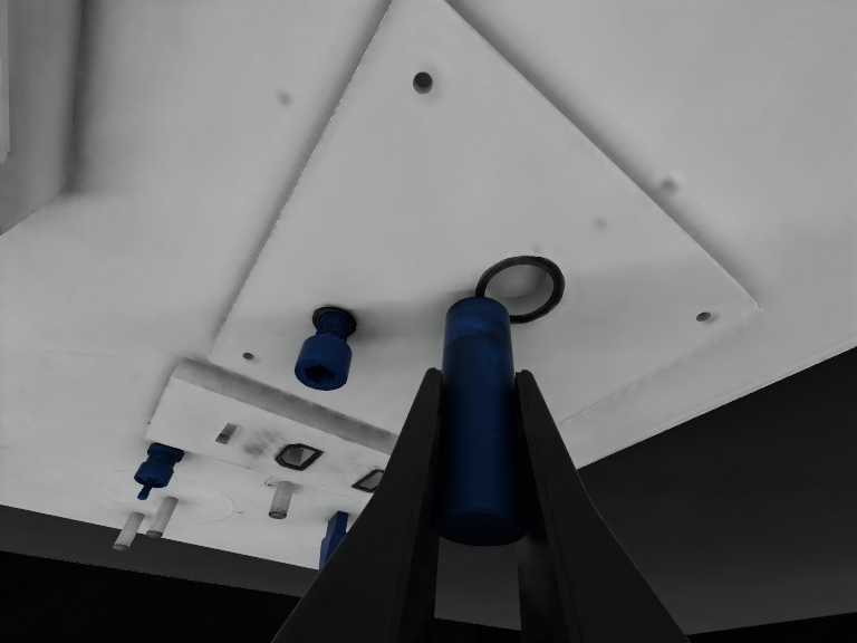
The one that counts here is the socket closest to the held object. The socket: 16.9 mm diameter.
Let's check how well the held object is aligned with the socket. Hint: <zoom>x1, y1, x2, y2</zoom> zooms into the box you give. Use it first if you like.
<zoom>240, 170, 670, 600</zoom>
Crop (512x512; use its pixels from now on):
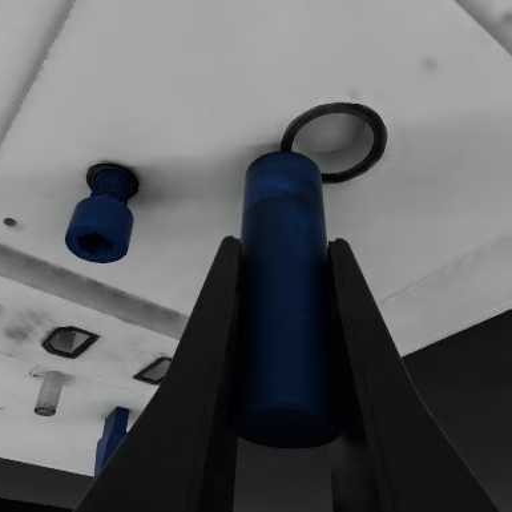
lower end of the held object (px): (282, 178)
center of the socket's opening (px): (332, 146)
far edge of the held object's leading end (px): (287, 203)
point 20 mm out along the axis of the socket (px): (348, 218)
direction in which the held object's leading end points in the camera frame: [0.08, -0.69, 0.72]
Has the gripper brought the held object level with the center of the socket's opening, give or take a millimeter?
no
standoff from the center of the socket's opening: 4 mm
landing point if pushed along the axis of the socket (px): (281, 163)
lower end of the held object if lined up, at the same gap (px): (335, 160)
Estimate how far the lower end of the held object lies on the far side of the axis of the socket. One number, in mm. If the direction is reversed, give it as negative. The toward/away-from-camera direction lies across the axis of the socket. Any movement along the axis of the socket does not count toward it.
3
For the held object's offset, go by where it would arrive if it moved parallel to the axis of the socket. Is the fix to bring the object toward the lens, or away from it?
Toward the lens, 3 mm.
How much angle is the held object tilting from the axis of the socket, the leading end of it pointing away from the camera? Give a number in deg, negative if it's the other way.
1
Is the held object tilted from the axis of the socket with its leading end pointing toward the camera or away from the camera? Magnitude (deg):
away, 1°
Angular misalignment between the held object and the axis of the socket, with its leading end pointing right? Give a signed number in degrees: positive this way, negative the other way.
3
